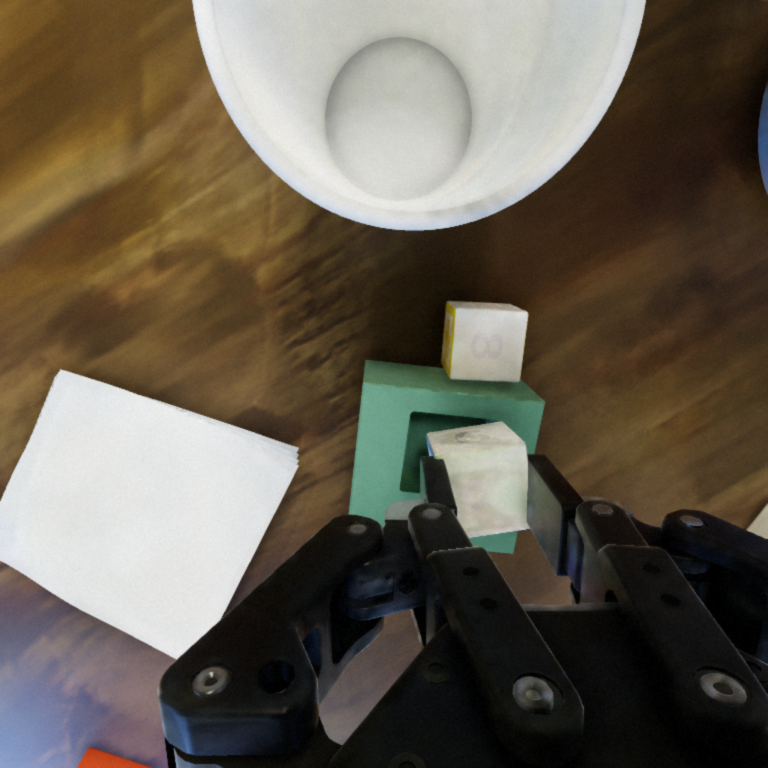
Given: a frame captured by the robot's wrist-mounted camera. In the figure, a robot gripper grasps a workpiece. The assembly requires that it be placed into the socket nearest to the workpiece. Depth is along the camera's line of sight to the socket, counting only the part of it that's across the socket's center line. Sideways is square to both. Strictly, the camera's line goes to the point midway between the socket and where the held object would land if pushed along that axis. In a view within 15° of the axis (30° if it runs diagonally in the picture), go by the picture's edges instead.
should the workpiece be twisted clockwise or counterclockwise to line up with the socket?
clockwise

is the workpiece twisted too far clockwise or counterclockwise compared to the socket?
counterclockwise

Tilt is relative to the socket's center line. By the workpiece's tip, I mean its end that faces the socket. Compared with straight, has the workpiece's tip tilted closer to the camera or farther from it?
Farther from the camera.

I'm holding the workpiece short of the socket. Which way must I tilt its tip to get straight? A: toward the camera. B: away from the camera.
A

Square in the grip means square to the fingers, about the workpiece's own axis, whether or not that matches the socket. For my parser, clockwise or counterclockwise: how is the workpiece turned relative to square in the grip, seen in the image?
counterclockwise

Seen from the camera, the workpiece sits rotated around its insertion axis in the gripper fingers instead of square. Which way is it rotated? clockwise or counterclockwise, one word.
counterclockwise

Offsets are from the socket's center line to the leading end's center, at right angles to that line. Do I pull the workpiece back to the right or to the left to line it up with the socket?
left

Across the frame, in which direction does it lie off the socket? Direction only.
right
